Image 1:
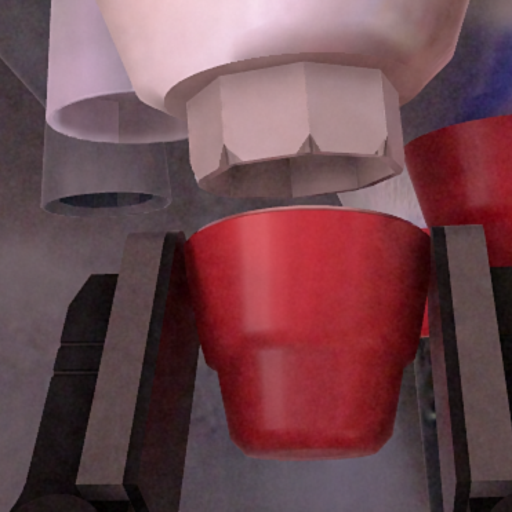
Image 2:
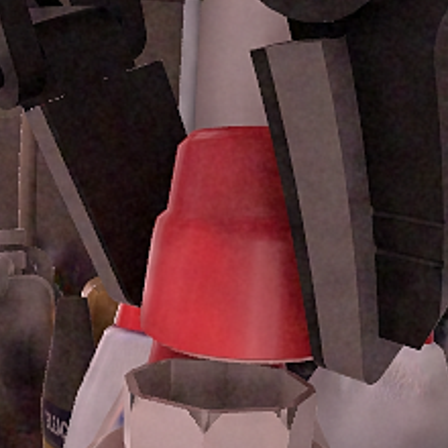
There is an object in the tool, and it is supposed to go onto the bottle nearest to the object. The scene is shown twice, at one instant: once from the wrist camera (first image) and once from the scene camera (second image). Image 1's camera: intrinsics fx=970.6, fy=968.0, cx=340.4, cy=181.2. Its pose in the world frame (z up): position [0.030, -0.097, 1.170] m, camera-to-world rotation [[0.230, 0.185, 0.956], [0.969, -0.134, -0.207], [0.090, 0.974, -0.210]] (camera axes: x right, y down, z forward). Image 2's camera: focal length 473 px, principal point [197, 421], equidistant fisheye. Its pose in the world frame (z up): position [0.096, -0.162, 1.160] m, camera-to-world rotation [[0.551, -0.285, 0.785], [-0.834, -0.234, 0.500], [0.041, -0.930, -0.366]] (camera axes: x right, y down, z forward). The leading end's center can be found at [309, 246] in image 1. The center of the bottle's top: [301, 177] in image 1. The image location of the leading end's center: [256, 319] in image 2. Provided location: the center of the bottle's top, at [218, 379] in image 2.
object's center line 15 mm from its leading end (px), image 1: [310, 352]
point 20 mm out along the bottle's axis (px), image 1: [313, 327]
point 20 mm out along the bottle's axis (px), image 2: [225, 239]
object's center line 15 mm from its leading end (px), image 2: [256, 221]
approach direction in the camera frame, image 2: [-0.04, 0.93, 0.37]
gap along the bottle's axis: 8 mm
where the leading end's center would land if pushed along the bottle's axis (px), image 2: [252, 371]
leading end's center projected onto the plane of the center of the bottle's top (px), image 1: [304, 189]
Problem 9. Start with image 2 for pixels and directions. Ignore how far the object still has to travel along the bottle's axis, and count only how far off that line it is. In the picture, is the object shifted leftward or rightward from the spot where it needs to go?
It's shifted rightward.
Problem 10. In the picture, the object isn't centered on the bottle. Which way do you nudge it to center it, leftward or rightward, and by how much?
Leftward, 5 mm
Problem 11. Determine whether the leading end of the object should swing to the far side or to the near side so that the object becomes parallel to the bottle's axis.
near side
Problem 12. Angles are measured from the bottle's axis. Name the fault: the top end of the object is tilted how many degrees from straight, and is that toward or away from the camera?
10 degrees toward the camera
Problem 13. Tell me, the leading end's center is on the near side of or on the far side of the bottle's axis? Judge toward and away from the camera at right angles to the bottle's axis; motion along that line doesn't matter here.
far side
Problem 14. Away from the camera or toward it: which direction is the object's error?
Away from the camera.
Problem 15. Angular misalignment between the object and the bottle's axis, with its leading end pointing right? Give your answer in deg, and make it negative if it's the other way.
4
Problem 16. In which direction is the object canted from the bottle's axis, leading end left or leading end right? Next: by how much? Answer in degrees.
right, 4°
